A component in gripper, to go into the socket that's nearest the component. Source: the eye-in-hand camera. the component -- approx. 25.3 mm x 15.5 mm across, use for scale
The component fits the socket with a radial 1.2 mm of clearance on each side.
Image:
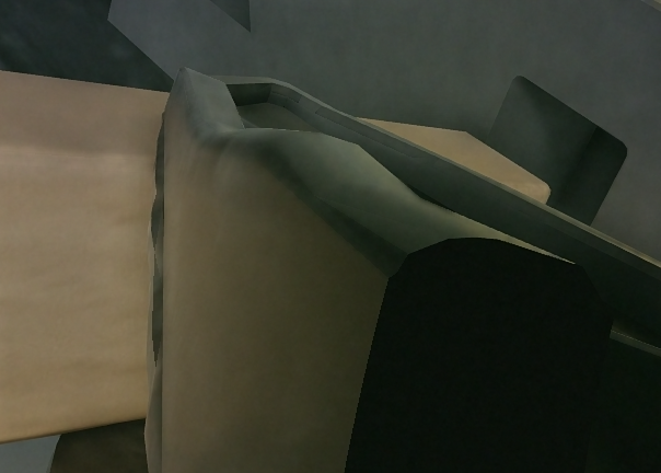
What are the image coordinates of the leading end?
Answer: (468, 248)
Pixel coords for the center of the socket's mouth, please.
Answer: (523, 208)
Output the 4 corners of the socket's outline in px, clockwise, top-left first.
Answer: (516, 71), (631, 147), (530, 340), (434, 257)
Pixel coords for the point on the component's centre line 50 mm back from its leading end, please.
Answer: (91, 255)
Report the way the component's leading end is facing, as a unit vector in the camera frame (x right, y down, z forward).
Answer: [0.67, 0.00, 0.74]
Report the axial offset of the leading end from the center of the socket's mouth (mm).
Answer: 4.1 mm
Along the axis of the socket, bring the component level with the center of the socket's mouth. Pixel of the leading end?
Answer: (489, 244)
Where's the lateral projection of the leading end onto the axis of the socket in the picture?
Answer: (503, 211)
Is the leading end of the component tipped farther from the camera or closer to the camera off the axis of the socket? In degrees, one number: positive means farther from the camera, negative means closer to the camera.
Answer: +2
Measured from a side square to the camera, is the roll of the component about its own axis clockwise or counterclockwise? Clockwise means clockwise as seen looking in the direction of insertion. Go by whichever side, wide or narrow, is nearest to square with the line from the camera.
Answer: clockwise
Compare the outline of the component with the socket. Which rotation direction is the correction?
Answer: Clockwise
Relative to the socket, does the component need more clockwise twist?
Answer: Yes.
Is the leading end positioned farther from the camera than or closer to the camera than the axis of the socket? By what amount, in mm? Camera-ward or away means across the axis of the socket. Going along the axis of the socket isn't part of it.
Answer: farther, 6.4 mm
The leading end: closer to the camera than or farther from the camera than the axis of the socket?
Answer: farther
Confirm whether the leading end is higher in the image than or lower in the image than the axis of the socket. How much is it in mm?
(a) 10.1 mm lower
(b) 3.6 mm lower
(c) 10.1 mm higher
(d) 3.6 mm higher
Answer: b
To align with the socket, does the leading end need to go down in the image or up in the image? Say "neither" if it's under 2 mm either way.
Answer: up
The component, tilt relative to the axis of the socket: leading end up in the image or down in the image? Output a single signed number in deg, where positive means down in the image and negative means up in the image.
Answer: +7
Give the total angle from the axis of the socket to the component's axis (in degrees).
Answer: 7°
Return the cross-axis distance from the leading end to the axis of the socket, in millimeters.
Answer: 7.3 mm
